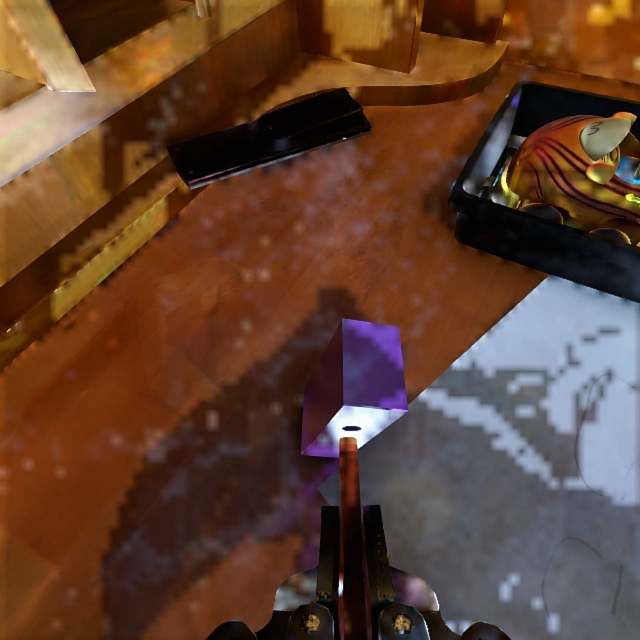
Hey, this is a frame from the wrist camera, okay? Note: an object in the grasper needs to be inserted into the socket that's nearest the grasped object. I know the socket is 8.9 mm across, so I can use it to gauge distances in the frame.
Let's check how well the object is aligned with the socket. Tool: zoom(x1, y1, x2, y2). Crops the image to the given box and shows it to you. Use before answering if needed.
zoom(290, 400, 390, 500)
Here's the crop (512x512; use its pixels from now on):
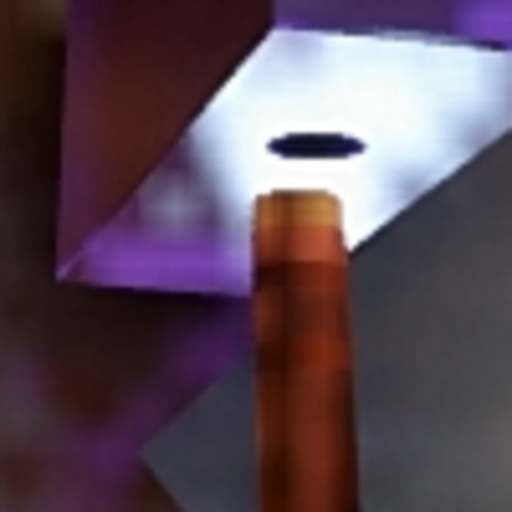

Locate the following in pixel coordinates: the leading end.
(297, 198)

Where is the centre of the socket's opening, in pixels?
(315, 146)

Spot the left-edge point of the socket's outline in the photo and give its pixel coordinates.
(263, 146)

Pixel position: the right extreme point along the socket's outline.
(368, 146)

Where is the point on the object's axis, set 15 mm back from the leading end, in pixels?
(304, 388)

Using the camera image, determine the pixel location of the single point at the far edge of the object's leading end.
(298, 209)

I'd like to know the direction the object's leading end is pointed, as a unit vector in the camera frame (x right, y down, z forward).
[0.00, -0.85, 0.53]

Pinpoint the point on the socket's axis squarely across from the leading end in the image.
(317, 199)

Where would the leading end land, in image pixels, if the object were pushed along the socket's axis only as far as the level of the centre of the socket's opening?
(296, 144)

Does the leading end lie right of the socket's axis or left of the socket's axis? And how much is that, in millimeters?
1.7 mm left

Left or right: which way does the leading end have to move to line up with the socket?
Right

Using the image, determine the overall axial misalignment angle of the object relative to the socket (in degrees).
1.4
